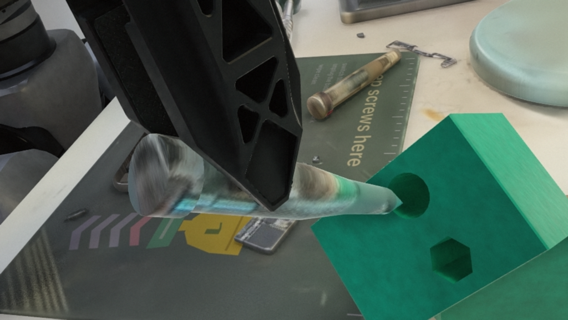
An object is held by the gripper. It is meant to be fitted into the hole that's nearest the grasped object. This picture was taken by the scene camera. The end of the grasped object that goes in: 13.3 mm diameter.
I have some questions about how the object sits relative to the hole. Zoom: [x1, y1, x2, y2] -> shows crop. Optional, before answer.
[280, 80, 460, 260]
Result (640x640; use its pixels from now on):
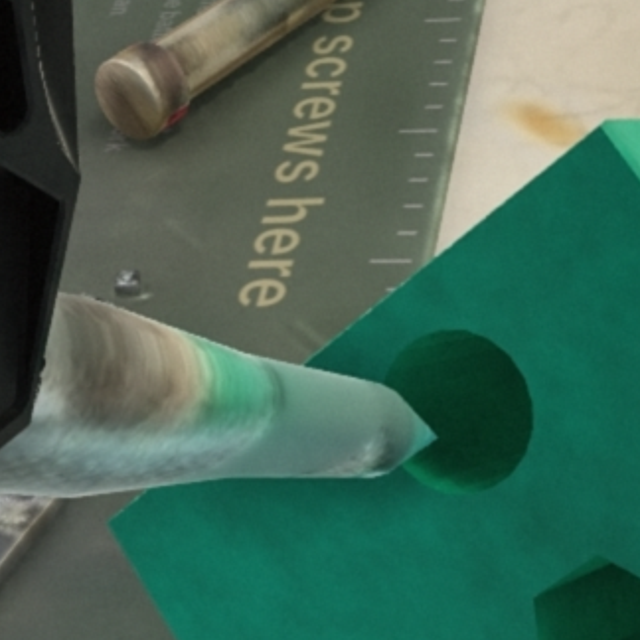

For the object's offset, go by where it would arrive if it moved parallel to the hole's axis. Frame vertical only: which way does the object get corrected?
Toward the top

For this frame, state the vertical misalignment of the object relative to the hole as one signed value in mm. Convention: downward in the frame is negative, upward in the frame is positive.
-1.8 mm

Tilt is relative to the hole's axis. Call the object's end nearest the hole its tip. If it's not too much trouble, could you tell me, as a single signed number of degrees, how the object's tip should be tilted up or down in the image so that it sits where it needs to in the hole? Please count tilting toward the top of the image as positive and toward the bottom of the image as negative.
+13°

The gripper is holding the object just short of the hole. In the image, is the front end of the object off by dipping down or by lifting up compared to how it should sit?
down

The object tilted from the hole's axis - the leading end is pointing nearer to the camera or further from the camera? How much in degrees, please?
8 deg nearer

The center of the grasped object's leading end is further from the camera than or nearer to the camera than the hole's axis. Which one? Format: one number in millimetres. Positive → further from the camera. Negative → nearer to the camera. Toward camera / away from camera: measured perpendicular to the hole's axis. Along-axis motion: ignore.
0.8

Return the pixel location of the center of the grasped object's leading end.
(438, 437)

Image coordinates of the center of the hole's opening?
(454, 412)

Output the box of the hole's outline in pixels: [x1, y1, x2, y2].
[380, 329, 532, 493]

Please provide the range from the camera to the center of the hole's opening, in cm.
19.2 cm

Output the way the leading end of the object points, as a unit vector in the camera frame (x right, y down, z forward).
[0.75, 0.12, 0.65]

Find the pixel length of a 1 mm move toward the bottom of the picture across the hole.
11.3

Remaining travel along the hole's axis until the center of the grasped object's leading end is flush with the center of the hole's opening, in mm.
2.9 mm

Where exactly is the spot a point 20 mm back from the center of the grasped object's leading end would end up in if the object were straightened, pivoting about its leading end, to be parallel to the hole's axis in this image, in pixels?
(326, 468)

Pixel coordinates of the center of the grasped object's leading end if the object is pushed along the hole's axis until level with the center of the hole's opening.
(452, 433)

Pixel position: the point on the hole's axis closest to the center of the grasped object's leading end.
(440, 415)
